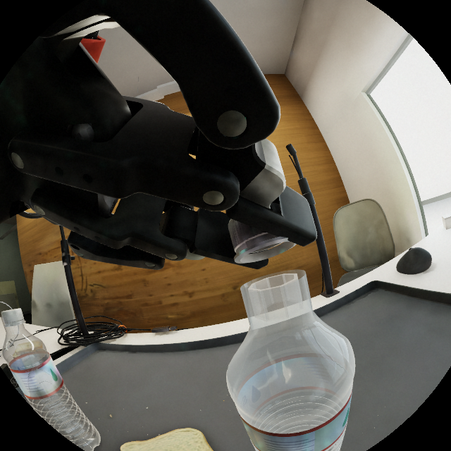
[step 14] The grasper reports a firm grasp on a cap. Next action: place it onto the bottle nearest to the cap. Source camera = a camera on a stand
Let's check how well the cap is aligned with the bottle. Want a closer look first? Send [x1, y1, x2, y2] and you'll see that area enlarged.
[200, 200, 330, 330]
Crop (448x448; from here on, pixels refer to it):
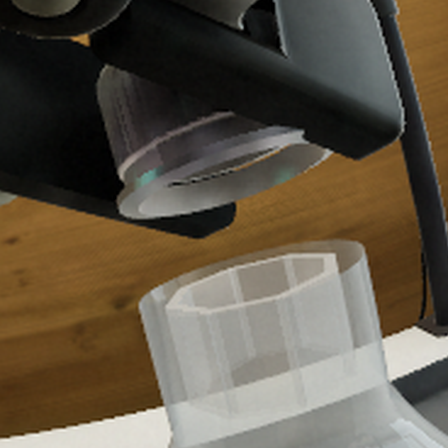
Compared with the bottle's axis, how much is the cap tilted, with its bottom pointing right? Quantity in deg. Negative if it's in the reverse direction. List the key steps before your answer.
Bottom at (233, 183)
10 mm back along its center line: (208, 106)
If it were straight, that would be at (212, 100)
The difference has a component of 5.0 px left
At about 8.35 px/mm, that's 5.0 / 8.35 = 0.6 mm
Its back end leans asin(0.6 / 10) = 3° that way, so its bottom points right
Final answer: 3
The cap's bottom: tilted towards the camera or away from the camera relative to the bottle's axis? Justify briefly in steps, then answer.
If it were straight, the cap would be seen about 86° from end-on
It's seen about 102° from end-on
Its back end leans 102 - 86 = 16° away from the camera, so its bottom points towards the camera
Final answer: Towards
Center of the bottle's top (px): (252, 280)
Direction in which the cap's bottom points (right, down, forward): [0.23, 0.88, -0.40]
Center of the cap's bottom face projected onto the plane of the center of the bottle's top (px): (257, 279)
